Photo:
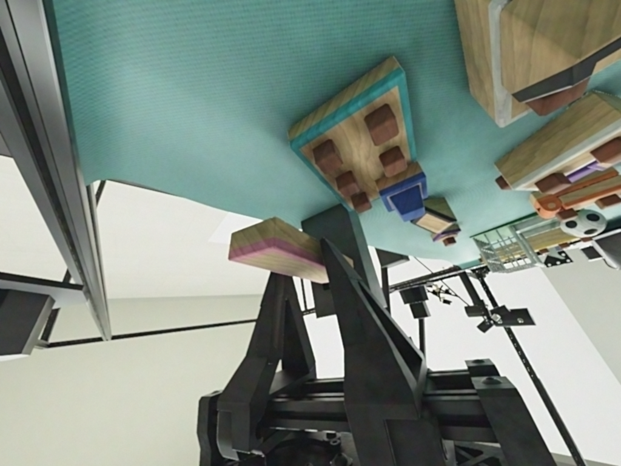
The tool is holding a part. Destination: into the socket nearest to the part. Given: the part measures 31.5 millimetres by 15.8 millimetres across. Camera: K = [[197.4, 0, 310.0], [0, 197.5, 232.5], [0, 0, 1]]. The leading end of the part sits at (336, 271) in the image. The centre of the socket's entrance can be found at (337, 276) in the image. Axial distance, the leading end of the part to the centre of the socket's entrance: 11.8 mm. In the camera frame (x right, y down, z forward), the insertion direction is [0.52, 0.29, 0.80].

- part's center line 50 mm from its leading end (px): (303, 259)
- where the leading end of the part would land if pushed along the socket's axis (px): (341, 273)

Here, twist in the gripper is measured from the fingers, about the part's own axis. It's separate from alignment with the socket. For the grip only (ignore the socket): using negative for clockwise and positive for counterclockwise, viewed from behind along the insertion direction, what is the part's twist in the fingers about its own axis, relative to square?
-7°

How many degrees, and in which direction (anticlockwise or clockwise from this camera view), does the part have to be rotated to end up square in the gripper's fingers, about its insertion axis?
7°, anticlockwise
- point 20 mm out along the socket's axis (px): (327, 273)

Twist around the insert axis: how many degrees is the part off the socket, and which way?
7°, clockwise

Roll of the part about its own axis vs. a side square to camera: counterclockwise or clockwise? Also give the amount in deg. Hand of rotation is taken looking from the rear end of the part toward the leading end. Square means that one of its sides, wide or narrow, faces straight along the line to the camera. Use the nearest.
counterclockwise, 27°

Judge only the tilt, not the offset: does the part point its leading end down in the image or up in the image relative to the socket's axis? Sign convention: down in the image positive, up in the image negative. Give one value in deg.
+1
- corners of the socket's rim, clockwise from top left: (319, 271), (352, 261), (358, 281), (323, 290)
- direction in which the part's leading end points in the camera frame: [0.53, 0.31, 0.79]

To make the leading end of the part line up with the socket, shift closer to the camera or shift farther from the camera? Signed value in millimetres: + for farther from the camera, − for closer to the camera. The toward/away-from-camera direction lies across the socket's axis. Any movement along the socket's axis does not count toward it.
+3.1
